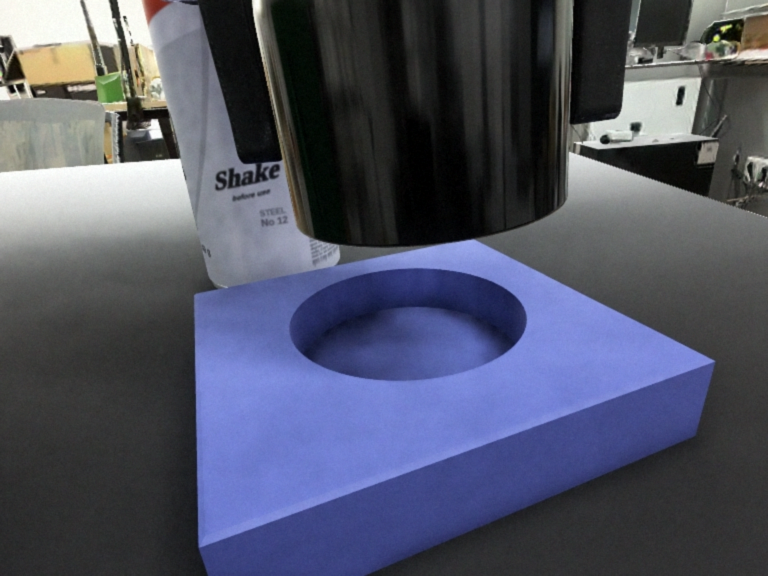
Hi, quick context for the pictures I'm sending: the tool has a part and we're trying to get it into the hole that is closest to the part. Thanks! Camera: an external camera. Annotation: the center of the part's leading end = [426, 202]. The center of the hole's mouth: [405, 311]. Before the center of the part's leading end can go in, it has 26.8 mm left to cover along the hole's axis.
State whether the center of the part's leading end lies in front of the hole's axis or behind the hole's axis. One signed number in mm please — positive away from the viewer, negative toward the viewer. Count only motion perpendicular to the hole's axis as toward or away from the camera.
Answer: -4.3

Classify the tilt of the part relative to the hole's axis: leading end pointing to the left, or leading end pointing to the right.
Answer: right

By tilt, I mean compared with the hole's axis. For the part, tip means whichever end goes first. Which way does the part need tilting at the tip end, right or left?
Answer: Left

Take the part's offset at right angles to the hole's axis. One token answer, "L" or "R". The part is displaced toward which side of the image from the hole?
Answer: R

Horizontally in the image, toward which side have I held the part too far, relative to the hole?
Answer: The right.

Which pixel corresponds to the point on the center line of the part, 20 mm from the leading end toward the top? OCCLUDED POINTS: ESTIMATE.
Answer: [417, 95]

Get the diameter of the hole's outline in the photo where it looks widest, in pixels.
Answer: 237

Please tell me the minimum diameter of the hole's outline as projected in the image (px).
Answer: 111

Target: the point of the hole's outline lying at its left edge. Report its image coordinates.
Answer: [292, 316]

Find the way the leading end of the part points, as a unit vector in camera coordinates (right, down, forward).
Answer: [0.13, 0.90, 0.41]

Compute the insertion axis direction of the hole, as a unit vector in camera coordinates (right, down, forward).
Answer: [0.07, 0.91, 0.41]

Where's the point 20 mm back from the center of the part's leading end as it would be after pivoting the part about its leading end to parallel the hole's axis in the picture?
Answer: [423, 95]
